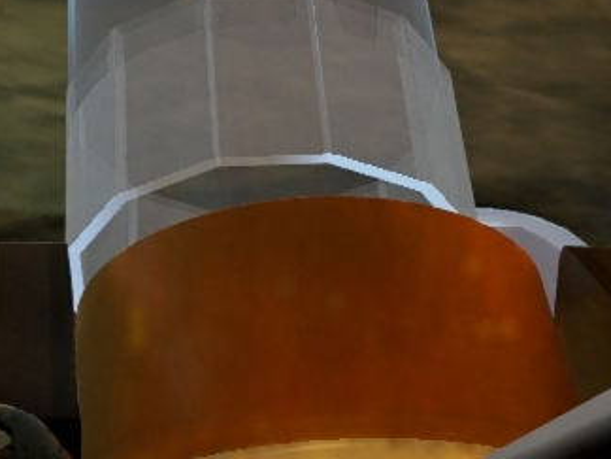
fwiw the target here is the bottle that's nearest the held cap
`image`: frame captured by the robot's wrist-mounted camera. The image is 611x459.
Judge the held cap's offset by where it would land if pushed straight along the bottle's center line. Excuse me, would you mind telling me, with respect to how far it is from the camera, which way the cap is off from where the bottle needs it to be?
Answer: Too far from the camera

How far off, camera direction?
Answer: 1.8 mm too far from the camera.
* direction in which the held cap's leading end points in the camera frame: [-0.01, -0.77, 0.64]
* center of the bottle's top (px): x=272, y=274

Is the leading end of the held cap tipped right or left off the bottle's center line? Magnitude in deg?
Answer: 1 degree left

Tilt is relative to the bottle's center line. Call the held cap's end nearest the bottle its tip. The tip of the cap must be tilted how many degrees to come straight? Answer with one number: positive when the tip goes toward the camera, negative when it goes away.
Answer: -4°
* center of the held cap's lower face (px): x=307, y=313
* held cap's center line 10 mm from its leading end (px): x=318, y=411
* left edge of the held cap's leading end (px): x=76, y=330
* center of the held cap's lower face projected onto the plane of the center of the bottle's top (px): x=304, y=281
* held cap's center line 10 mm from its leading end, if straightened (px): x=316, y=407

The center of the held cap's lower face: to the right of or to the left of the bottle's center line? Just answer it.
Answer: right

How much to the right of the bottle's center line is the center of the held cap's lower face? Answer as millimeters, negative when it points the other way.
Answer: 3.0
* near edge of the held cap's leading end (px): x=298, y=195
